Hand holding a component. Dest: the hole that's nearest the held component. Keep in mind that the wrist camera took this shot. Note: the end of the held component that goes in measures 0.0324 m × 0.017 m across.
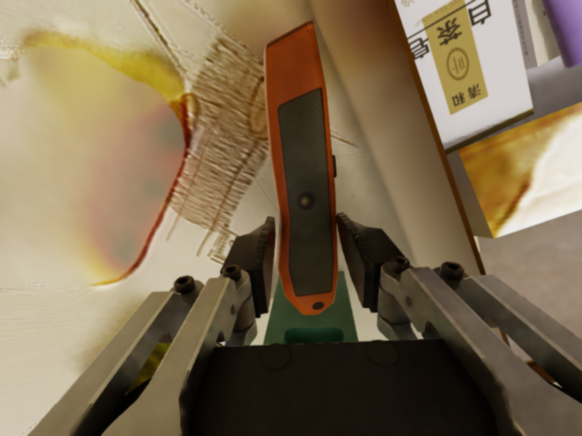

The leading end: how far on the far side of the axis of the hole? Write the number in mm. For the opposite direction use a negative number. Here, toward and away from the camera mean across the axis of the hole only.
5.8

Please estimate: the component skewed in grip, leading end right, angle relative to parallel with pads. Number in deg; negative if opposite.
2

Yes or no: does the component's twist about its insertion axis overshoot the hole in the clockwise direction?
No

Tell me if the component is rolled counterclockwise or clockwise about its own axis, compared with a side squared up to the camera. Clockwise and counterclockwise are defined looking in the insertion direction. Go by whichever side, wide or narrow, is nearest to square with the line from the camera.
Counterclockwise

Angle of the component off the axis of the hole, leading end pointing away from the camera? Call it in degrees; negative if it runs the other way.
-2

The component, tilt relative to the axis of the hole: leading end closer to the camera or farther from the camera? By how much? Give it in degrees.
2° closer

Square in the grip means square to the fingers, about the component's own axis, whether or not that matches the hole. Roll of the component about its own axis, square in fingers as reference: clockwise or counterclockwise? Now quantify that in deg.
10° counterclockwise

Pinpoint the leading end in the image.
[311, 308]

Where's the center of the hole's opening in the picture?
[313, 341]

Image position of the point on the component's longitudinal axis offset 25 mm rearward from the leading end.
[308, 272]

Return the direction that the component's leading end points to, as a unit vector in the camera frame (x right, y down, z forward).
[0.10, 0.95, 0.29]

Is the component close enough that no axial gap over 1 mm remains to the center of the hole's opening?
No

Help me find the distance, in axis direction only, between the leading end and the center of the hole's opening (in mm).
19.6

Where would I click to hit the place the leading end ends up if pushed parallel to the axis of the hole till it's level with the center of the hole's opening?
[313, 333]

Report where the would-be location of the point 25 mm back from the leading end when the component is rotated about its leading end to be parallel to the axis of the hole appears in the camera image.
[308, 273]
